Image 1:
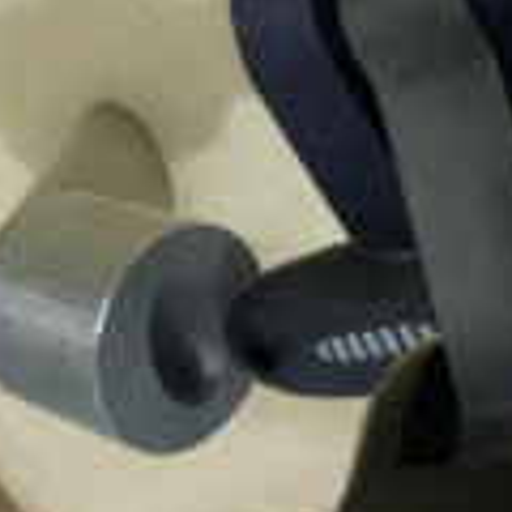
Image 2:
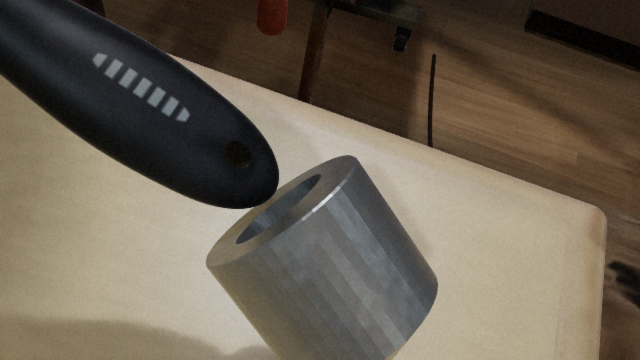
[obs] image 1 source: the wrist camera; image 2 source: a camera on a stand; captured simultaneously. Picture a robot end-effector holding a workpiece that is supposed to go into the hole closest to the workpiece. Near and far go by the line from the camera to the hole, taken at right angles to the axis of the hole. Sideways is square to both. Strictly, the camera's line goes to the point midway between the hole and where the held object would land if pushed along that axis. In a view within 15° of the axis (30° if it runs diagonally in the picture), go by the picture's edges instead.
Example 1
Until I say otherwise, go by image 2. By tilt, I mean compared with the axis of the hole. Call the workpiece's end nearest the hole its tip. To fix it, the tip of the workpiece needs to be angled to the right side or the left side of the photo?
It needs to be angled to the left side.
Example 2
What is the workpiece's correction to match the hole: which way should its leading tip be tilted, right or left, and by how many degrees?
Left, 20.9 degrees
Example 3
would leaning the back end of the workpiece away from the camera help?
yes
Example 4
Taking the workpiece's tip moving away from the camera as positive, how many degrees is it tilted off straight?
1.5°
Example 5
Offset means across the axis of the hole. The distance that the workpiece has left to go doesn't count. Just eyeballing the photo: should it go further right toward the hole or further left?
It should go further left.
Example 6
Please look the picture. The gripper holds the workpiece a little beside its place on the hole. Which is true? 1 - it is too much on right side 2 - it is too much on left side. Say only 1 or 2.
1
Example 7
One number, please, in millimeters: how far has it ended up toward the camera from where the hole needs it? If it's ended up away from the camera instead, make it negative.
-9 mm
